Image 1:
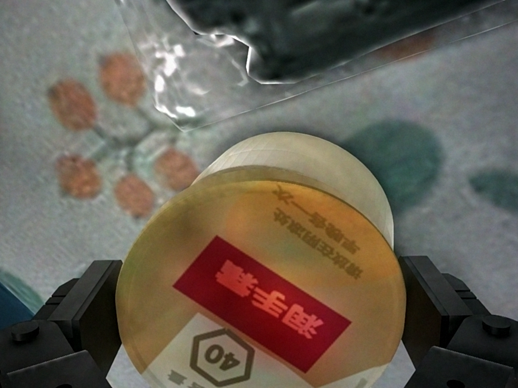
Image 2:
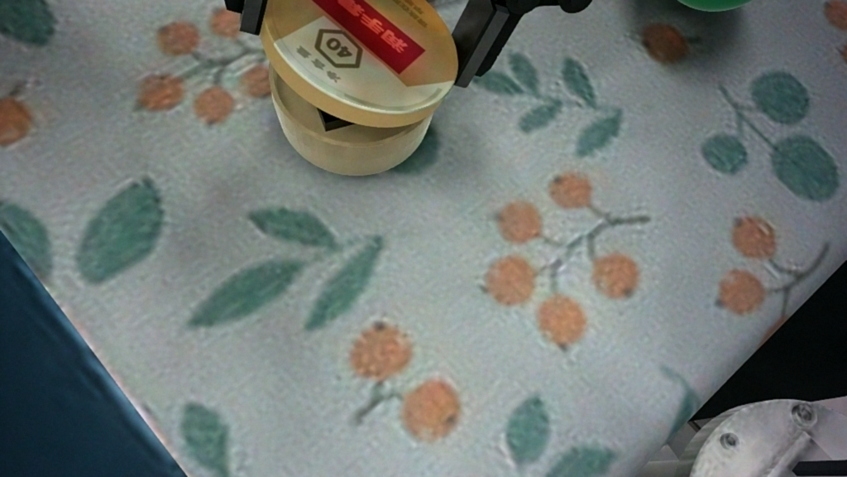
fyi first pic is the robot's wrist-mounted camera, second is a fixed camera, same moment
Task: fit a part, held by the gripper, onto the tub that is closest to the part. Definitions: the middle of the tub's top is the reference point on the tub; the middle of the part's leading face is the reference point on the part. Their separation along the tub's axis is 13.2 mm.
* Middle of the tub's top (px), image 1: [271, 269]
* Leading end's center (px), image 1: [260, 297]
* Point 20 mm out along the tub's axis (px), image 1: [250, 314]
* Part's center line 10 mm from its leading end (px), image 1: [260, 317]
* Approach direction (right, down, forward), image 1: [0.29, -0.48, 0.83]
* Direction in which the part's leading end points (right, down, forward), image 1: [0.00, -0.36, 0.93]
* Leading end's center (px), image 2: [358, 49]
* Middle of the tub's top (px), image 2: [355, 71]
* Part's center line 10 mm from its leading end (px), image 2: [367, 29]
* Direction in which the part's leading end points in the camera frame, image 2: [-0.39, 0.48, 0.79]
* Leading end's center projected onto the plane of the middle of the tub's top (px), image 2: [357, 70]
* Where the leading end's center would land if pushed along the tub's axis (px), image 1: [273, 268]
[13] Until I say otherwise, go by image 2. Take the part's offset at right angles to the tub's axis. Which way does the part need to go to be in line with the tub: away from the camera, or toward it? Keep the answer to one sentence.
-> It needs to go toward the camera.
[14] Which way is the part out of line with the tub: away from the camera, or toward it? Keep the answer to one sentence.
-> It is out of line away from the camera.
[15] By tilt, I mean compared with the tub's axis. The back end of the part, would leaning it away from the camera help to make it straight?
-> No
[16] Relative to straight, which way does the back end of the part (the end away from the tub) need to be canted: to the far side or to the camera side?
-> Camera side
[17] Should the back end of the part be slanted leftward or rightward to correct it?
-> It should be slanted leftward.
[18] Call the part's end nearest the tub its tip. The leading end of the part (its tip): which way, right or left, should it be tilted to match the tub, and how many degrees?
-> Right, 17°
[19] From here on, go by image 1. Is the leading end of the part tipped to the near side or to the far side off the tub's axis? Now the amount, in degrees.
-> 14 degrees to the far side
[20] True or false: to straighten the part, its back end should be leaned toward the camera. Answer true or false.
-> false
